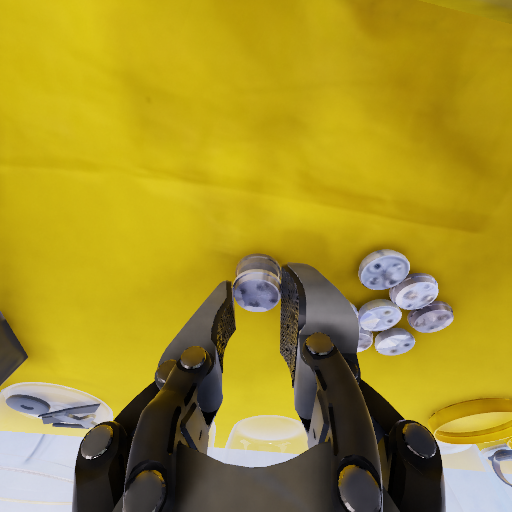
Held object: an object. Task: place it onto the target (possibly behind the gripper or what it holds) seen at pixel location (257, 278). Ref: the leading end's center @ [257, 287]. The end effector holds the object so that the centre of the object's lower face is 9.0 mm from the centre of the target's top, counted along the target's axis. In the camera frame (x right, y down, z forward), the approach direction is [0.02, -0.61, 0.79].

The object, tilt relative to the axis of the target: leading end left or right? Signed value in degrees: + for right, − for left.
+1
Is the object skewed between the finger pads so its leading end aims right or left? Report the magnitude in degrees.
Right, 2 degrees
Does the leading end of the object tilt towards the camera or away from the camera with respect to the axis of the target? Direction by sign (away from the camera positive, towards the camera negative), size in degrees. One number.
+2
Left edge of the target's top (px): [237, 277]
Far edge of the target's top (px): [257, 293]
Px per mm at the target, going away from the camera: 1.3
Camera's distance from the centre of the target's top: 14.1 cm
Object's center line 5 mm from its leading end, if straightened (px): [257, 294]
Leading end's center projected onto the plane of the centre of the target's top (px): [257, 276]
